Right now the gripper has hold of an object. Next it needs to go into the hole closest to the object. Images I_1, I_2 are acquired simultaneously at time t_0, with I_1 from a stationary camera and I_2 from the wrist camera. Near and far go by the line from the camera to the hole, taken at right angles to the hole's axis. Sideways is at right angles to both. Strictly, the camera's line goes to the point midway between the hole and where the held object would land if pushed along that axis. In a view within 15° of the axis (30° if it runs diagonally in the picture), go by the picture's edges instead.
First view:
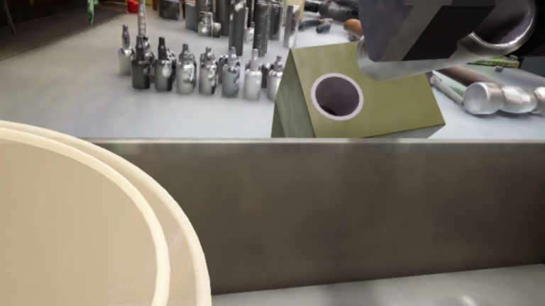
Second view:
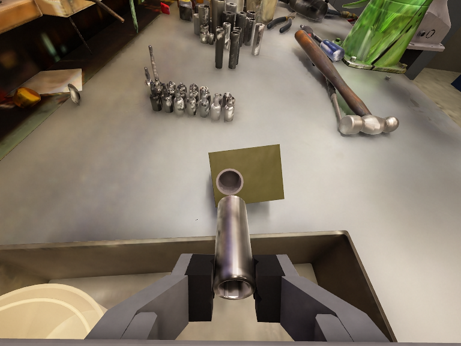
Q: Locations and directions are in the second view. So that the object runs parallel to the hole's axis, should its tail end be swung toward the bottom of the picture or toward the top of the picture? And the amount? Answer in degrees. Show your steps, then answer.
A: Leading end at [231, 205]
30 mm back along its center line: [232, 247]
If it were straight, that would be at [233, 224]
The difference has a component of 25.4 px toward the bottom of the picture
At about 2.01 px/mm, that's 25.4 / 2.01 = 12.6 mm
Its tail end leans asin(12.6 / 30) = 25° that way, so its leading end points toward the top of the picture
Final answer: 25 deg up
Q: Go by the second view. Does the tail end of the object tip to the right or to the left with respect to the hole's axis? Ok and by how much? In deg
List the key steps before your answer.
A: Leading end at [231, 205]
30 mm back along its center line: [232, 247]
If it were straight, that would be at [233, 224]
The difference has a component of 0.7 px to the left
At about 2.11 px/mm, that's 0.7 / 2.11 = 0.3 mm
Its tail end leans asin(0.3 / 30) = 1° that way, so its leading end points to the right
Final answer: 1 deg left
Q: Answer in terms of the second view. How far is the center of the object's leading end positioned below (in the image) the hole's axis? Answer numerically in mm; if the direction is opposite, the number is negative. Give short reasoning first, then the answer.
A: Leading end at [231, 205], hole at [229, 181]
Gap along the axis ≈ 41.4 mm
Pushed straight in, it lands at [230, 191]
Its miss has a component of 9.2 px toward the bottom of the picture
Scale that way ≈ 1.17 px/mm
Offset = 9.2 / 1.17 = 7.9 mm
Final answer: +7.9
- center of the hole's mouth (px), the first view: [337, 96]
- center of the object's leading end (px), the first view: [381, 54]
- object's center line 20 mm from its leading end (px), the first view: [414, 41]
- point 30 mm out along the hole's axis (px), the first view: [362, 54]
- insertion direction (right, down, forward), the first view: [-0.13, 0.34, 0.93]
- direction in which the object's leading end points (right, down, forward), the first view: [-0.16, -0.08, 0.98]
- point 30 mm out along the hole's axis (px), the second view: [230, 189]
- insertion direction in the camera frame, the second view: [-0.03, -0.12, 0.99]
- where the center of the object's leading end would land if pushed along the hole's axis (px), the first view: [341, 112]
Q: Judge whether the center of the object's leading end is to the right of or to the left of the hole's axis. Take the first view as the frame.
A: right
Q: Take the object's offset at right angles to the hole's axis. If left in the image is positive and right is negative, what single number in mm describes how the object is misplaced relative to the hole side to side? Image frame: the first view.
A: -5.2 mm
